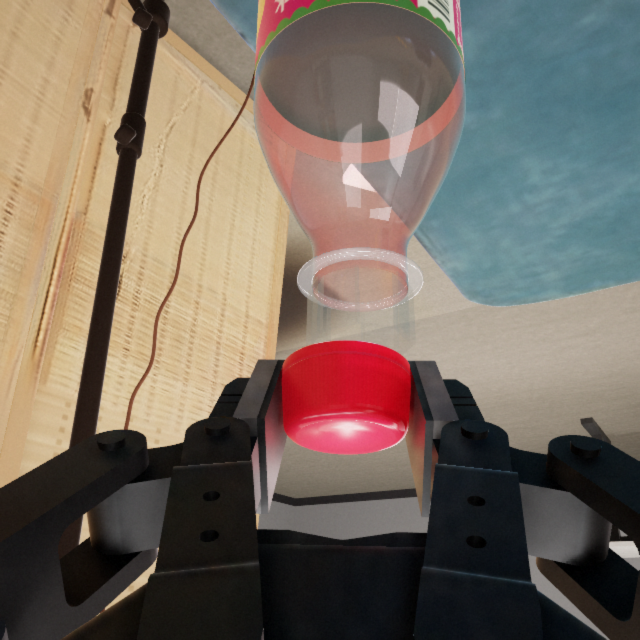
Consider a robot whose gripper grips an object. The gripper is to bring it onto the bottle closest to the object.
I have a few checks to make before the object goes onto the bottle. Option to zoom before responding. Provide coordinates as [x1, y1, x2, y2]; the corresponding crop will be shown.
[270, 280, 520, 530]
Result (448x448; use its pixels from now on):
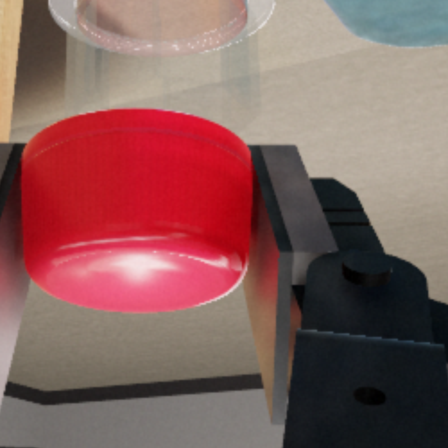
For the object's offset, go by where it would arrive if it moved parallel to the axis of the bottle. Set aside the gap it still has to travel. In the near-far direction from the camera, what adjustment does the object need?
Move it nearer the camera.
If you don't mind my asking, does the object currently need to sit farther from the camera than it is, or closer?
closer
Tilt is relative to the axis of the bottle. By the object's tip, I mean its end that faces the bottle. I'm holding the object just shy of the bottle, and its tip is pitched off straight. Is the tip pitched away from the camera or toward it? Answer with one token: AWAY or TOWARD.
AWAY
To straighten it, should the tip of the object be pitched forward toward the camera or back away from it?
The tip should be pitched forward toward the camera.
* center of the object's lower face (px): x=136, y=160
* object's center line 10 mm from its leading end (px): x=136, y=227
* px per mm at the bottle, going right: 7.4
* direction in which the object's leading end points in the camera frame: [0.03, -0.86, 0.50]
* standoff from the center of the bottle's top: 3.7 mm
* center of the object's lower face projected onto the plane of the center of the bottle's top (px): x=136, y=135
